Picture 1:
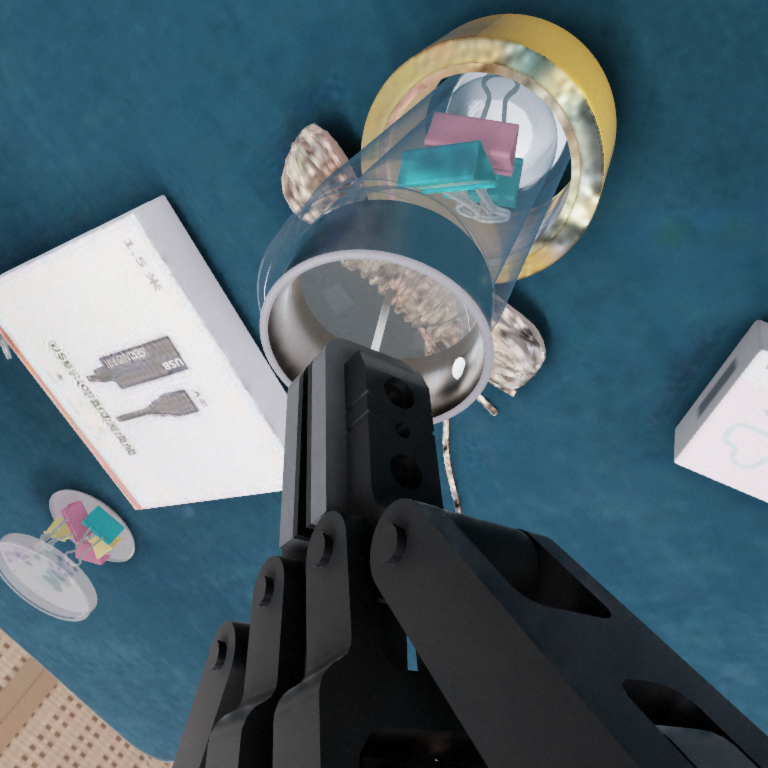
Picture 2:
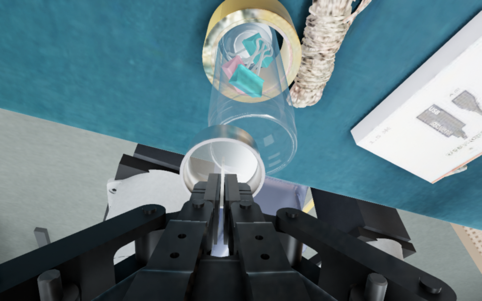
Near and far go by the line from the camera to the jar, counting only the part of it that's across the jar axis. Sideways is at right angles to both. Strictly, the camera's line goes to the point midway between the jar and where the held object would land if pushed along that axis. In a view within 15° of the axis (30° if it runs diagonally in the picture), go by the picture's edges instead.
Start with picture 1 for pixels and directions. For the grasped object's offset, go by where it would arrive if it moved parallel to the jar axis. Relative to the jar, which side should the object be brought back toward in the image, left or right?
Left
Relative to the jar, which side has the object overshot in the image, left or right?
Right
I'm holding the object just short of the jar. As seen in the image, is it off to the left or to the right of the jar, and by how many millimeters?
To the right, 1.4 mm
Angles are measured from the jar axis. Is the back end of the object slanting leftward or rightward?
It slants rightward.
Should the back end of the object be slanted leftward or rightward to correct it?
It should be slanted leftward.
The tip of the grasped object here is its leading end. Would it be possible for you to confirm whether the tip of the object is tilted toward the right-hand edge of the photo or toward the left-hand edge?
It is tilted toward the left-hand edge.
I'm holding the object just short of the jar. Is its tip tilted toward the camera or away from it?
Toward the camera.
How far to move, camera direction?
19.4 mm away from the camera.
